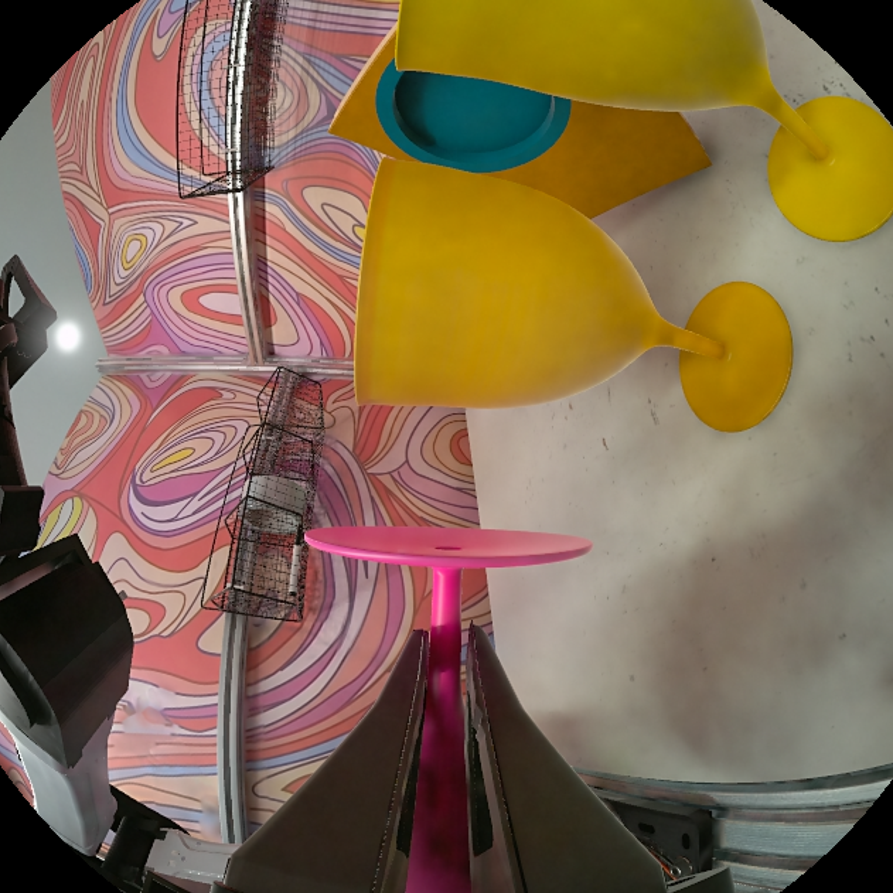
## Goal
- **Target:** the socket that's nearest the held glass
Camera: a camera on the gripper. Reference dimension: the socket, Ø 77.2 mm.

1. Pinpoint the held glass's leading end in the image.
[448, 536]
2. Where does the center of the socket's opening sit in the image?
[473, 108]
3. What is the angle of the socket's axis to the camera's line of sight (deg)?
31 deg
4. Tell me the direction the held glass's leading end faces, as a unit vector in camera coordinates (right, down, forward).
[0.03, -0.99, 0.13]
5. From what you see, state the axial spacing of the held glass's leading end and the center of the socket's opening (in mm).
188 mm
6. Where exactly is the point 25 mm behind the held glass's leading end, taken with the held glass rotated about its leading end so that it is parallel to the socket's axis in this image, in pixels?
[446, 624]
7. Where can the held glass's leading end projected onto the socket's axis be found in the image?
[466, 534]
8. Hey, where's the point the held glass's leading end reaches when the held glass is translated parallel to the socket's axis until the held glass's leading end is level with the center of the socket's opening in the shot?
[463, 97]
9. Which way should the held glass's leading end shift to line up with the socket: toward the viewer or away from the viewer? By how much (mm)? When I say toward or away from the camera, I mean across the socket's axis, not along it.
away, 7 mm
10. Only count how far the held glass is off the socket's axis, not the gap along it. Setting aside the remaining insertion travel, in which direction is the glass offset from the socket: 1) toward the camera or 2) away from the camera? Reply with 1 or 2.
1
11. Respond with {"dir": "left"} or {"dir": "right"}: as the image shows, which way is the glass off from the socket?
{"dir": "left"}
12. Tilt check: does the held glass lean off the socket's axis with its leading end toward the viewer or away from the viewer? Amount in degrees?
away, 1 deg
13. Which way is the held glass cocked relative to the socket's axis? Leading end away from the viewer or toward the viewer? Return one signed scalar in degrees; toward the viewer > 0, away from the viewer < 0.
-1
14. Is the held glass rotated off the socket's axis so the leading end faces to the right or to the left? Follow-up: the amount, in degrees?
0 deg
